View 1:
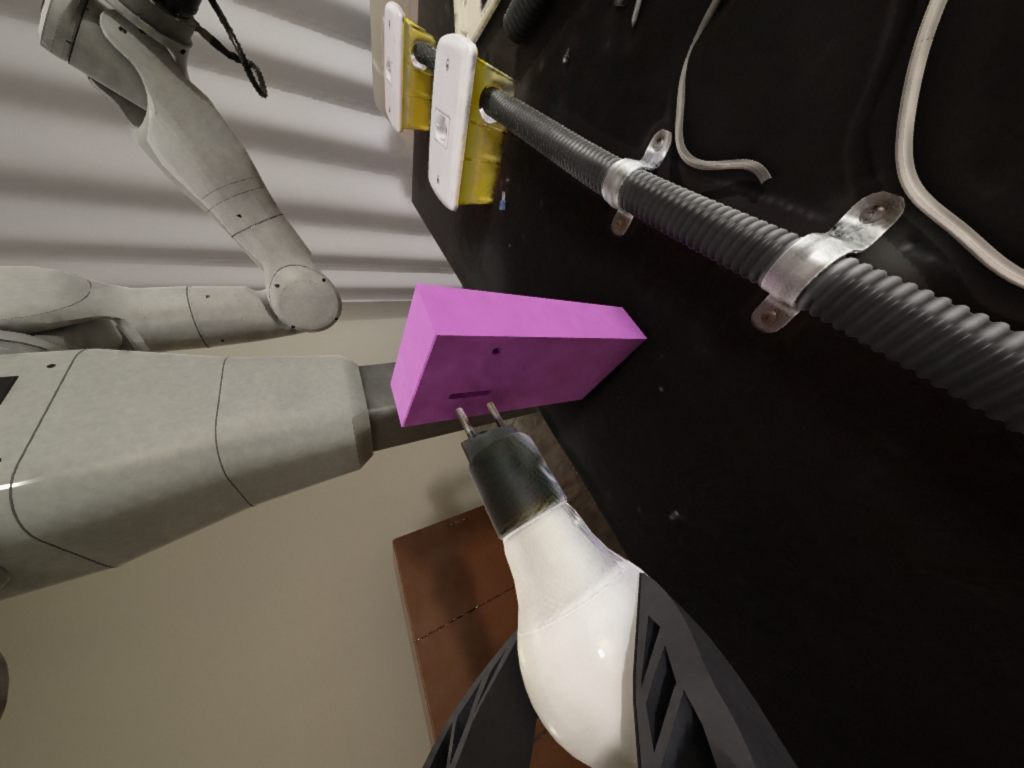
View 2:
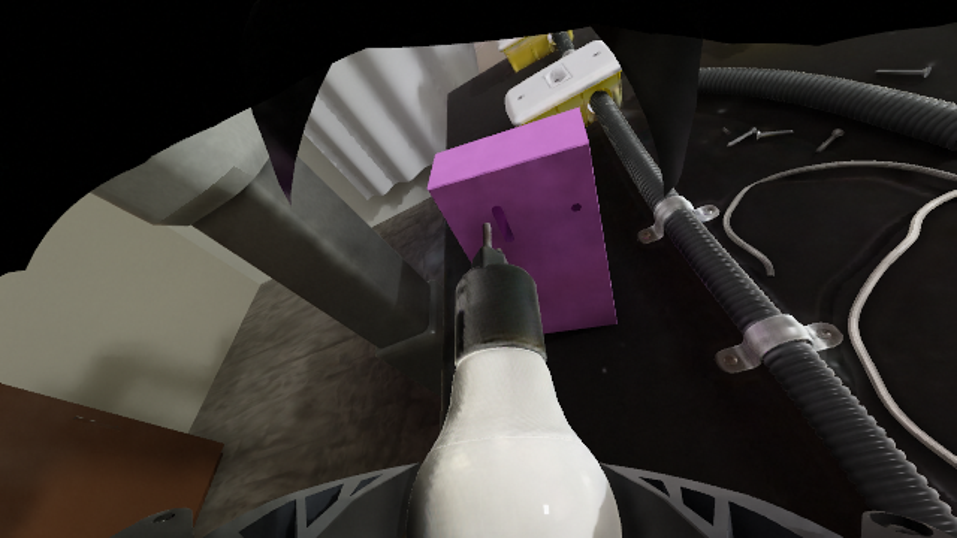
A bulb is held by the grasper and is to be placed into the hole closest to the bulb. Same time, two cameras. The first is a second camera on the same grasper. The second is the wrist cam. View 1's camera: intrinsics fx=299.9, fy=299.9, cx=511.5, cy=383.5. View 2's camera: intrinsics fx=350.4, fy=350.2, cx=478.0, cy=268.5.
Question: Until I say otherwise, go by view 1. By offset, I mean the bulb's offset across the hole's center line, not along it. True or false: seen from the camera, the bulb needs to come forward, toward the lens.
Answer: True
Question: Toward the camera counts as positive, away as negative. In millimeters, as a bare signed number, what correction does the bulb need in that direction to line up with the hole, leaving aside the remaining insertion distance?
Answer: 7
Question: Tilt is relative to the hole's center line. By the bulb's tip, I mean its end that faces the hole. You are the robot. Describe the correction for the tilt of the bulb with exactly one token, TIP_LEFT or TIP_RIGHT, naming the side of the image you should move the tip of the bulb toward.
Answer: TIP_RIGHT
